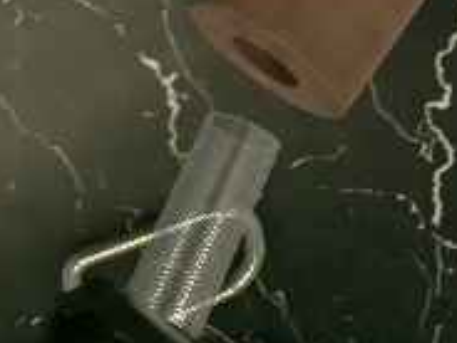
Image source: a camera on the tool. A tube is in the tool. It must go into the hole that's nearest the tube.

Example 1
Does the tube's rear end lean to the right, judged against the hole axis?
yes
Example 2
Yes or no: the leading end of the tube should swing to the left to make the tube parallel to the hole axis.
no
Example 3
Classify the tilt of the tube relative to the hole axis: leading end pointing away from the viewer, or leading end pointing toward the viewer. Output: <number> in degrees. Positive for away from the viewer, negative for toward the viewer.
7.4
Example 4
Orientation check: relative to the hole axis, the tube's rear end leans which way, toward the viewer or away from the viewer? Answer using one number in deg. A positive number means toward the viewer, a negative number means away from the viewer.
7.4
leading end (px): (243, 131)
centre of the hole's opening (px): (265, 62)
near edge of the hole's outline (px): (270, 54)
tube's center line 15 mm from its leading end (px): (203, 222)
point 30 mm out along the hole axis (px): (149, 219)
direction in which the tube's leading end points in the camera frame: [0.37, -0.85, 0.37]
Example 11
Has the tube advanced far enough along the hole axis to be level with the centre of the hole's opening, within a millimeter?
no
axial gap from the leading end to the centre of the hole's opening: 11.4 mm
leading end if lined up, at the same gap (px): (222, 120)
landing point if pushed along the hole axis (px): (286, 72)
